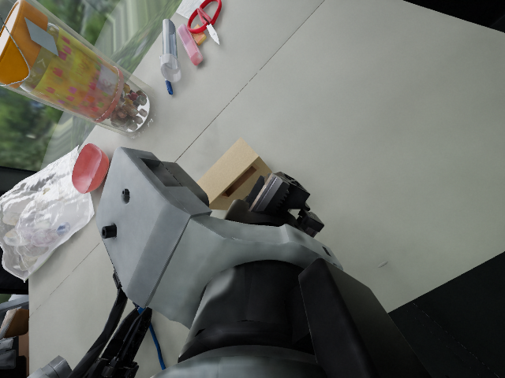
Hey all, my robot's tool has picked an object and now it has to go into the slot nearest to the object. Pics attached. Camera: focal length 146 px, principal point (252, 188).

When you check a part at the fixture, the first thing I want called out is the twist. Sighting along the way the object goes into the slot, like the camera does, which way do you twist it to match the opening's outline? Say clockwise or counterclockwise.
clockwise
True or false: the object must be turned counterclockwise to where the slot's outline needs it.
False
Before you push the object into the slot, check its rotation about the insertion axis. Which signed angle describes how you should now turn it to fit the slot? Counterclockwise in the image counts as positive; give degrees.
-13°
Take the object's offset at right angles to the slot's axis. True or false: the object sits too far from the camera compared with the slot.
False
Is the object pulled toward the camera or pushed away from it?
pulled
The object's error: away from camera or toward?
Toward the camera.
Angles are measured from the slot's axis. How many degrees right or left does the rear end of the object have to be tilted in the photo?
11° left.
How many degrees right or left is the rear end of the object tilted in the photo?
11° right.
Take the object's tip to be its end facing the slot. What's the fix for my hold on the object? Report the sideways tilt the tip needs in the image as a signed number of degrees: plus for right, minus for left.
11°
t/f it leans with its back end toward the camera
true
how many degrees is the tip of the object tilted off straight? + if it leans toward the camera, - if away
-5°
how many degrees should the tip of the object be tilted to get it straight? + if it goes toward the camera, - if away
+5°
